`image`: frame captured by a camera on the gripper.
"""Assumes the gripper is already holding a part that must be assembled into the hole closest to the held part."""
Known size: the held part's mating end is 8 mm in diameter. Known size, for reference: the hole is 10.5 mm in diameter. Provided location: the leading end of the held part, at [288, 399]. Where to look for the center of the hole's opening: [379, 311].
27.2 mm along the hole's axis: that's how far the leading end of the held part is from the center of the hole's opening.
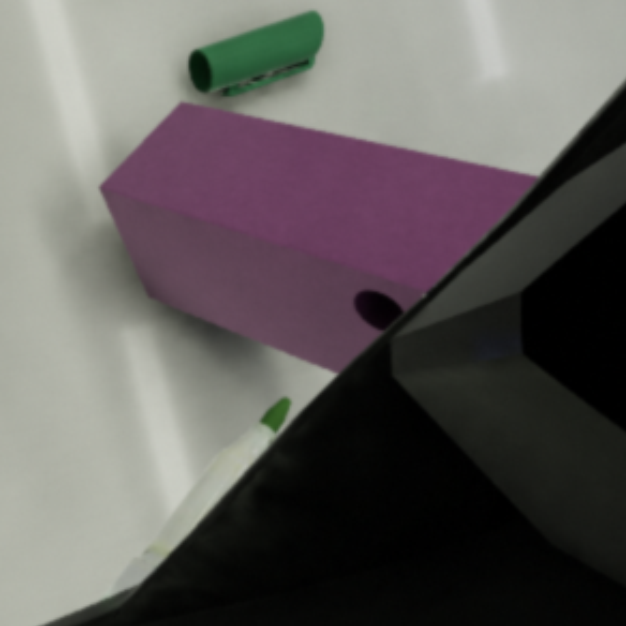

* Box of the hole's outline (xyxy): [353, 290, 406, 332]
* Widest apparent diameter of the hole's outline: 58 px
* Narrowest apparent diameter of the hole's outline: 33 px
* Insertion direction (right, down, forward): [0.58, -0.76, 0.31]
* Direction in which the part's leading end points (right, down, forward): [0.56, -0.73, 0.38]
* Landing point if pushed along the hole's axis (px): [371, 284]
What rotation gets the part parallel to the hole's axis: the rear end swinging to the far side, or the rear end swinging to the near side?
Far side
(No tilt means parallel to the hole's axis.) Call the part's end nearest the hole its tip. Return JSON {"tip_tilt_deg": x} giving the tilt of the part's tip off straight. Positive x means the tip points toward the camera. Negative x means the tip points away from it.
{"tip_tilt_deg": -4}
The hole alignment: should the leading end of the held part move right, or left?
Right
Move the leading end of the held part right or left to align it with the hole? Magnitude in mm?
4 mm right
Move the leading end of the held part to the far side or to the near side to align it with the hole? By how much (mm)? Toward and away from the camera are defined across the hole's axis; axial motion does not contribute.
5 mm to the far side
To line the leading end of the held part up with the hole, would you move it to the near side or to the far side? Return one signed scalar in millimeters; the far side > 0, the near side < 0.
5
